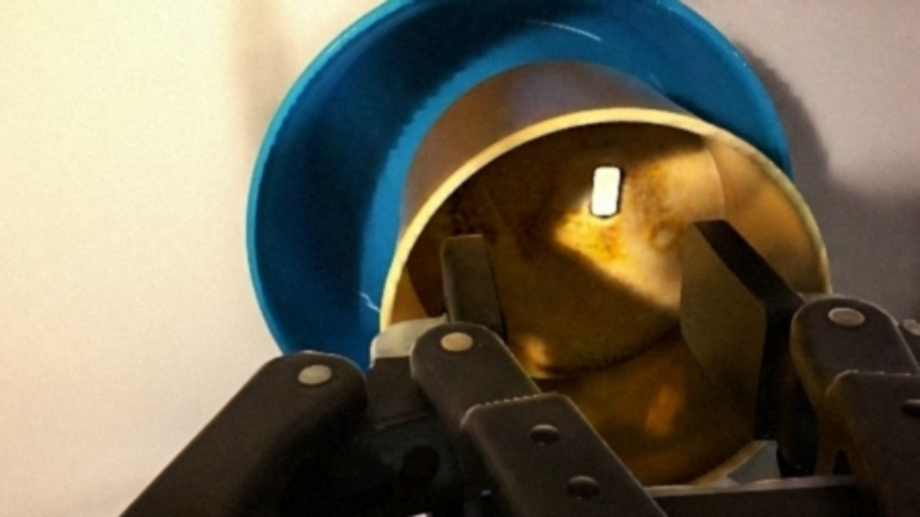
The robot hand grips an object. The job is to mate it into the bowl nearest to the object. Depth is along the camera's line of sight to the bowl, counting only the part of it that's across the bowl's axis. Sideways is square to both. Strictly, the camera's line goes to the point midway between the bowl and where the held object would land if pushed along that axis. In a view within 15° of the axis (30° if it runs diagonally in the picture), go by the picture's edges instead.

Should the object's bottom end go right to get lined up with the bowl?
no
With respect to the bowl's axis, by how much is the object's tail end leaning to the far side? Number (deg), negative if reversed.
-2
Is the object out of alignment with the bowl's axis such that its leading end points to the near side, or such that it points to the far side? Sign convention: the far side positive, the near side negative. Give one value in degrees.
+2
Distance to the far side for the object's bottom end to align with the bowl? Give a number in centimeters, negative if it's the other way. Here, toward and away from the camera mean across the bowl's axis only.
+0.6
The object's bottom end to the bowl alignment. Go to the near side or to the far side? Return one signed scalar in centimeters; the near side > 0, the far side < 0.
-0.6
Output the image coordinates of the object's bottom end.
(552, 215)
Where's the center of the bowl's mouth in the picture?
(518, 248)
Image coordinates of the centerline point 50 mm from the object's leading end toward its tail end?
(597, 321)
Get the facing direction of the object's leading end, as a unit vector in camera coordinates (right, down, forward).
[0.00, -0.42, 0.91]
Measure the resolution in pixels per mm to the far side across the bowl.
4.2
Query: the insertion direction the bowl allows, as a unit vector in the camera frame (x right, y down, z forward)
[0.00, -0.45, 0.90]
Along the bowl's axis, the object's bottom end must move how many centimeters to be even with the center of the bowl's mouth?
0.2 cm
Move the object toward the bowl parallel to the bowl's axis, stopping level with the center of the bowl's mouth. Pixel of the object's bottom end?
(551, 212)
